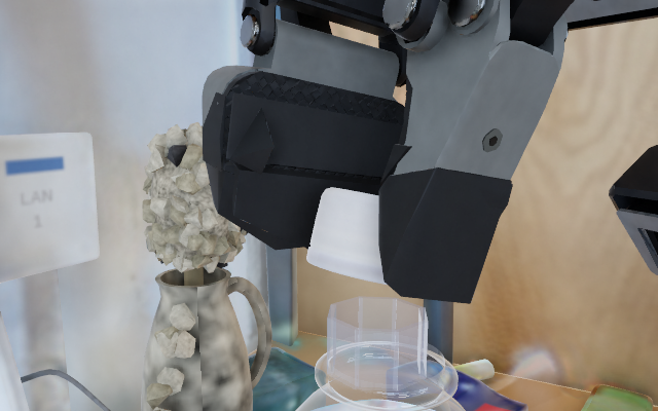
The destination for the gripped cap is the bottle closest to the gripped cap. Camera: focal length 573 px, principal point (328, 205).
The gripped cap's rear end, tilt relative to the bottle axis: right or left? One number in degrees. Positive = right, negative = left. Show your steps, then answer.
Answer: Leading end at (369, 273)
10 mm back along its center line: (378, 230)
If it were straight, that would be at (370, 230)
The difference has a component of 8.2 px right
At about 4.41 px/mm, that's 8.2 / 4.41 = 1.9 mm
Its rear end leans asin(1.9 / 10) = 11° that way, so its leading end points left
Final answer: 11
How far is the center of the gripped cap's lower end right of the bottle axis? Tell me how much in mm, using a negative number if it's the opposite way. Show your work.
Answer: Leading end at (369, 273), bottle at (377, 312)
Gap along the axis ≈ 9.9 mm
Pushed straight on, it lands at (368, 314)
Its miss has a component of 8.2 px left
Scale that way ≈ 4.3 px/mm
Offset = 8.2 / 4.3 = 1.9 mm
Final answer: -1.9
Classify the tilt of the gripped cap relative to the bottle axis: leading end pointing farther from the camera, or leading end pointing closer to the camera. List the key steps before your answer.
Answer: Leading end at (369, 273)
10 mm back along its center line: (378, 230)
If it were straight, that would be at (370, 230)
The difference has a component of 1.6 px farther from the camera
At about 0.92 px/mm, that's 1.6 / 0.92 = 1.7 mm
Its rear end leans asin(1.7 / 10) = 10° that way, so its leading end points closer to the camera
Final answer: Closer
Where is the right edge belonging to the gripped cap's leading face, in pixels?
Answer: (434, 287)
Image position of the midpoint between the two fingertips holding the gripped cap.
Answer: (367, 277)
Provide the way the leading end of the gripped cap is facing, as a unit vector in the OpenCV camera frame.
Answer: [-0.21, 0.98, 0.01]
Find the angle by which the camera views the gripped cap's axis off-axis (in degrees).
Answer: 84
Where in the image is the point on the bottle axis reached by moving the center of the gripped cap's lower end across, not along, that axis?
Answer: (378, 271)
